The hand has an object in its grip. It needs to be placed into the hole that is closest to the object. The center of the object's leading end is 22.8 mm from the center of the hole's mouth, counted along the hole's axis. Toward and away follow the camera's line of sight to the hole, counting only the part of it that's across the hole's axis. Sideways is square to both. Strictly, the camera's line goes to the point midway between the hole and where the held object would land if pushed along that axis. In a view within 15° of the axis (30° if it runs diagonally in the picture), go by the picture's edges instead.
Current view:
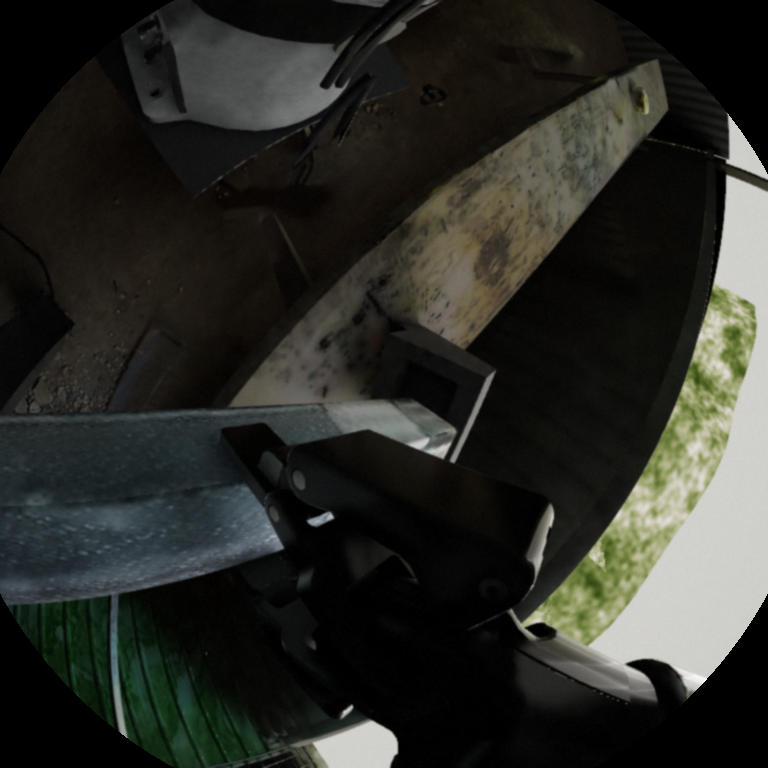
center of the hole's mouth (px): [419, 400]
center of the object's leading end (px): [418, 441]
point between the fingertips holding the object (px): [231, 480]
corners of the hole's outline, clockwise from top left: [402, 357], [458, 383], [435, 442], [385, 413]
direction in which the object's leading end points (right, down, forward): [0.64, 0.00, 0.77]
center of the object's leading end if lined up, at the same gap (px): [406, 408]
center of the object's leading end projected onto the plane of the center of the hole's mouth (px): [431, 431]
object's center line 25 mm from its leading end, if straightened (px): [402, 455]
